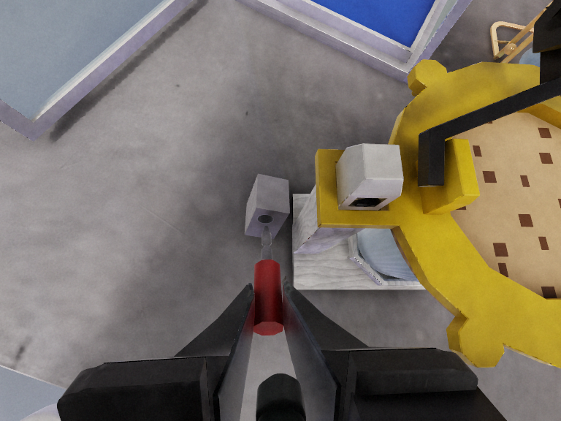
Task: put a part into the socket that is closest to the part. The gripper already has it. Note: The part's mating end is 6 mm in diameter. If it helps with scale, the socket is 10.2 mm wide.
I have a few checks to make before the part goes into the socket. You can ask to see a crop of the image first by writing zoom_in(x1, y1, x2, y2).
zoom_in(230, 170, 330, 270)
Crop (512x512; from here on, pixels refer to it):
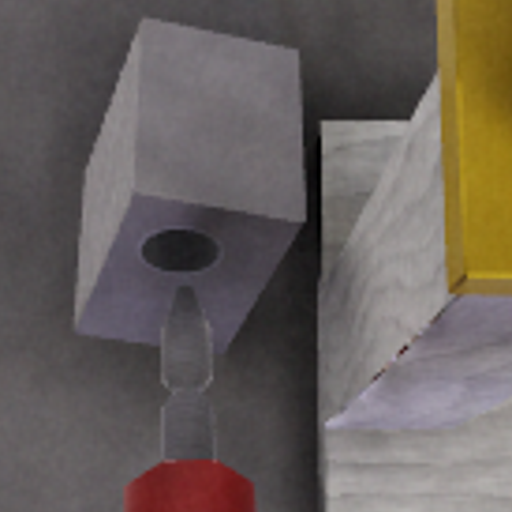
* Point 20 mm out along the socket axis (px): (176, 389)
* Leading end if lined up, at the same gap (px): (179, 292)
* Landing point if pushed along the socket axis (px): (185, 250)
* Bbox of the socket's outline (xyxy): [141, 229, 219, 272]
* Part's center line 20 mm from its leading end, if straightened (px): (182, 435)

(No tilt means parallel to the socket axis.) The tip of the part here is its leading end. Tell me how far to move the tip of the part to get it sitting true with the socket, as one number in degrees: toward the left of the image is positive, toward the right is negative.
-2°

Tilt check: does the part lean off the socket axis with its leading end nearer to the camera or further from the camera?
Further
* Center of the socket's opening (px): (180, 251)
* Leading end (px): (185, 291)
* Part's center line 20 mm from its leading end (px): (187, 412)
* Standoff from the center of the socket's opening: 6.2 mm
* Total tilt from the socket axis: 14°
